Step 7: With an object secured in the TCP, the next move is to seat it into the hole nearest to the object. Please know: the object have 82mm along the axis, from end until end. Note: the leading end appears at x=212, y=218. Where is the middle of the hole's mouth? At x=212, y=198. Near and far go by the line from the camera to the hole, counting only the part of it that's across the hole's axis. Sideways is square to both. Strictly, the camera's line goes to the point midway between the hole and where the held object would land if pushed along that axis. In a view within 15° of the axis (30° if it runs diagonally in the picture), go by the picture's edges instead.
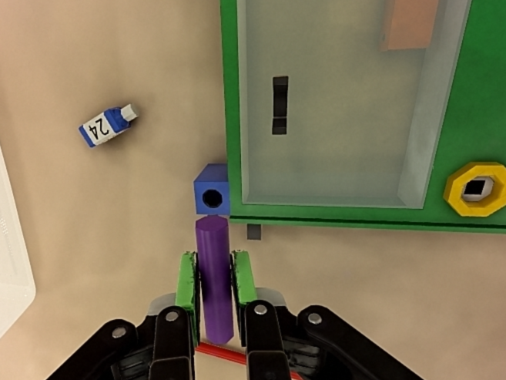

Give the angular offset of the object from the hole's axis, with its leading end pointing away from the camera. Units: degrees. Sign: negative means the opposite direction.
6

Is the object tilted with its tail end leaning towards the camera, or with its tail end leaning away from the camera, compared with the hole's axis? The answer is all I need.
towards

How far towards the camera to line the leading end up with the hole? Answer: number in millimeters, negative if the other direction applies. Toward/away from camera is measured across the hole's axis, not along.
5

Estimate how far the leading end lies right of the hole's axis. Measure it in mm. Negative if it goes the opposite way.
7

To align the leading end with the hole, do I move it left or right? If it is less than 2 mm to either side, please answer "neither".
left

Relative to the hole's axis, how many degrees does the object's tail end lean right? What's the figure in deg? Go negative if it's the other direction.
12

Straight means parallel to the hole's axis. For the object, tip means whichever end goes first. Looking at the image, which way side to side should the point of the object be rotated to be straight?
Right

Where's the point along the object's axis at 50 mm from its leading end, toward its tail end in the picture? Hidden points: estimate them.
x=214, y=256

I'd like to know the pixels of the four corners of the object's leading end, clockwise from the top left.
x=207, y=213, x=217, y=213, x=218, y=221, x=208, y=222

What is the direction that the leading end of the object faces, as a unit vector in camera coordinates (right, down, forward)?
[-0.04, -0.40, 0.91]

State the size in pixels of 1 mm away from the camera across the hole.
1.2

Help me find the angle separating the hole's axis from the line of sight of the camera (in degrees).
26°

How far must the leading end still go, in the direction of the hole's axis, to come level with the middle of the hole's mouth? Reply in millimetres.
18 mm

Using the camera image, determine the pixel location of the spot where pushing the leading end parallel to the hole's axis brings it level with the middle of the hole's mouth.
x=217, y=207

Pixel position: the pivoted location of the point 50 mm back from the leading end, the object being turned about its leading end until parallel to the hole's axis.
x=194, y=255

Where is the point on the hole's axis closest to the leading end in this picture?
x=206, y=208

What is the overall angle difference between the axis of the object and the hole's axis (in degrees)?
13°
